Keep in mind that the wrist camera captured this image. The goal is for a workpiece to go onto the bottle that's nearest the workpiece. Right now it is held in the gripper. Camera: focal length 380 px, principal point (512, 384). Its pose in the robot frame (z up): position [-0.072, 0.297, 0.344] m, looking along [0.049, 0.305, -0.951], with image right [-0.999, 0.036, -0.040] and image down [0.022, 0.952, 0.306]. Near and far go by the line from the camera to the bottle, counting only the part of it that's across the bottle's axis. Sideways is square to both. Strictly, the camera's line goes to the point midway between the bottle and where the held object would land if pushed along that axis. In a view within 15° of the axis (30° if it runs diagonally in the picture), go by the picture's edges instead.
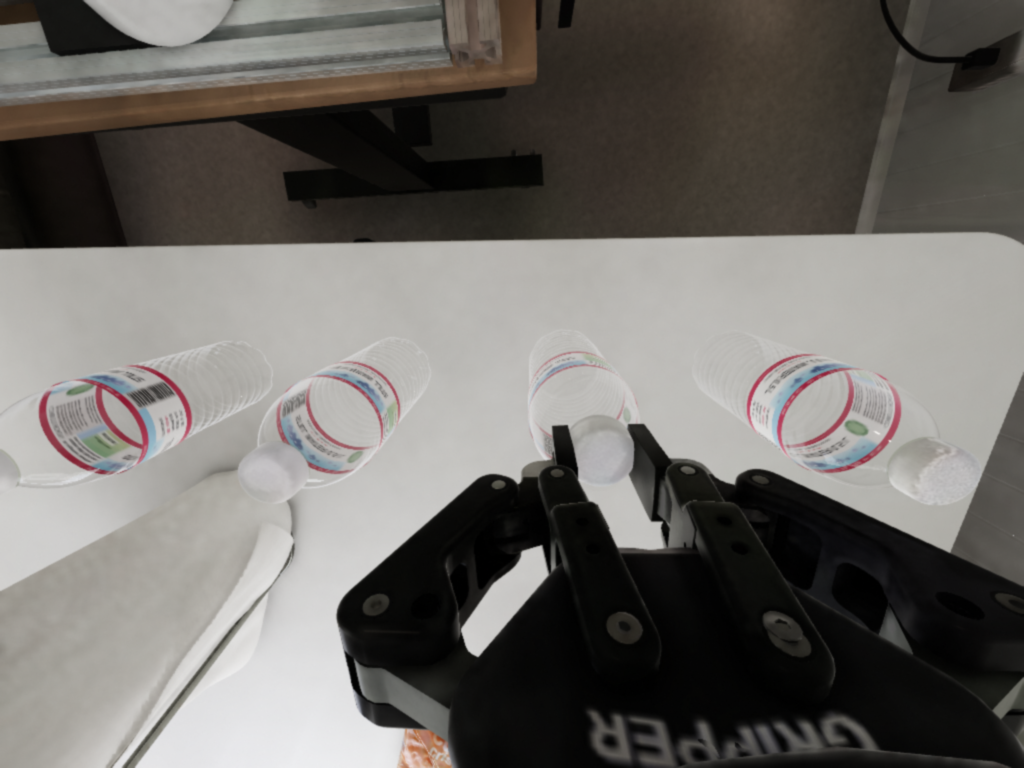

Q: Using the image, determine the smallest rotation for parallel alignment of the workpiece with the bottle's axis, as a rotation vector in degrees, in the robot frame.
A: [-1, -1, 0]

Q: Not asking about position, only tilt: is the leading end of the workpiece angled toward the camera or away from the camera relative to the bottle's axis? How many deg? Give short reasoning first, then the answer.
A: If it were straight, the workpiece would be seen about 29° from end-on
It's seen about 27° from end-on
Its tail end leans 29 - 27 = 2° toward the camera, so its leading end points away from the camera
Answer: Away, 2°

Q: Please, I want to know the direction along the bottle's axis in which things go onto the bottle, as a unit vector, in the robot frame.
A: [0.00, 0.00, -1.00]

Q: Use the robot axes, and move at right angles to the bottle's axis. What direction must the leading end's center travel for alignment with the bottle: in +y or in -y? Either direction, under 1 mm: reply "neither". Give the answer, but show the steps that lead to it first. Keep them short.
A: Move right ≈ -2.4 mm, along [-0.94, -0.33, 0.00]
Move away from the camera ≈ 13.0 mm, along [-0.33, 0.94, 0.00]
y: -2.4 × -0.33 + 13.0 × 0.94 = 13.0 mm
Answer: +y

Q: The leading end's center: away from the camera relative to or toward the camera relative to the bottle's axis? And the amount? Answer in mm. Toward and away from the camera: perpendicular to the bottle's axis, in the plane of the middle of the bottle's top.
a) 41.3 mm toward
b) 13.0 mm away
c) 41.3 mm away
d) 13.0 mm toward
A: d

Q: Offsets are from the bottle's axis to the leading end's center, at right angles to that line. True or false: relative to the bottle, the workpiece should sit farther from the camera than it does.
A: True

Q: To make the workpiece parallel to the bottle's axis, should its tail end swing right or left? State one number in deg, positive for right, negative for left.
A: 0
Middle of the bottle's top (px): (600, 469)
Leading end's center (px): (597, 445)
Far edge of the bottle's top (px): (608, 490)
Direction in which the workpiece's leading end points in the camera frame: [0.06, -0.28, 0.96]
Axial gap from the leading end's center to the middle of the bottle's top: 1.7 mm
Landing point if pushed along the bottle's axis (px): (596, 443)
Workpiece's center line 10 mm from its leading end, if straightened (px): (601, 456)
